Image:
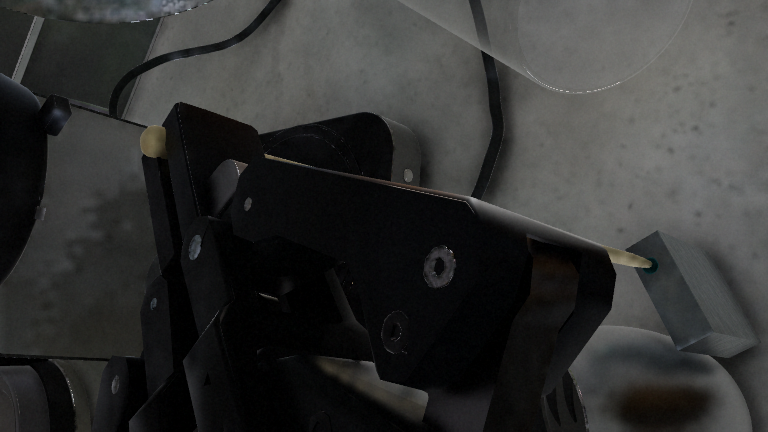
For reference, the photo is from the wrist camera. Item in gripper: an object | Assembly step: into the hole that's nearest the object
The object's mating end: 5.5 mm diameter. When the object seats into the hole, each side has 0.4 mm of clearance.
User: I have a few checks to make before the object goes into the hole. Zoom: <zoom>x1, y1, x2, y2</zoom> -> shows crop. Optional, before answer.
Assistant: <zoom>580, 230, 680, 330</zoom>
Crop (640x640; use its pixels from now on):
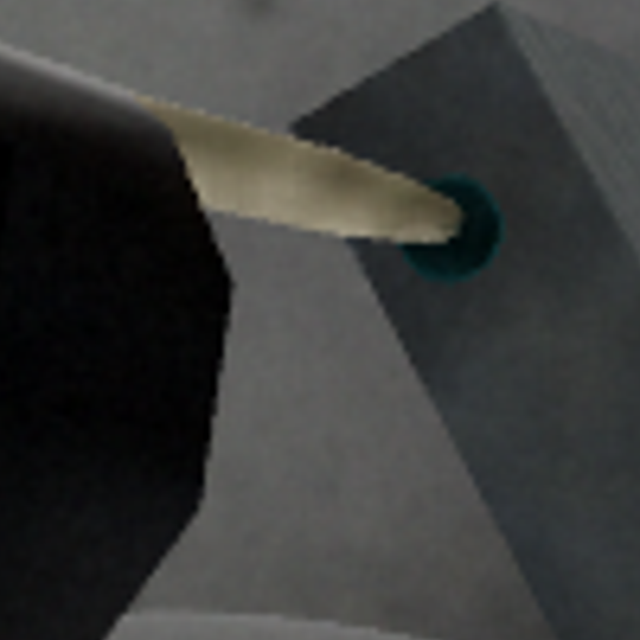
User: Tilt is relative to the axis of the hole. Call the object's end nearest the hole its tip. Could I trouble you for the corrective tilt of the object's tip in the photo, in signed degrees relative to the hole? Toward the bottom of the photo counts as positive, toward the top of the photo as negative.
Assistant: +2°
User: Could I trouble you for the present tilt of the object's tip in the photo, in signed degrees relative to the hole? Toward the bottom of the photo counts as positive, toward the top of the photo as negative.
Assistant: -2°
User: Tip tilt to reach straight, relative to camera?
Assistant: 5° away from the camera.
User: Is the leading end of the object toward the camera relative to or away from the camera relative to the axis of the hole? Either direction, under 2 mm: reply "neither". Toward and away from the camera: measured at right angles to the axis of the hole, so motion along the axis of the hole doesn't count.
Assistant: neither
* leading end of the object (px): [449, 221]
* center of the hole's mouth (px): [449, 229]
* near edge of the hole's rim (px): [496, 245]
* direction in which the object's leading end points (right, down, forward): [0.73, 0.16, 0.67]
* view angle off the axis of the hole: 24 degrees
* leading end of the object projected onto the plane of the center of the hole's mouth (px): [453, 222]
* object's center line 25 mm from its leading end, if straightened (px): [283, 164]
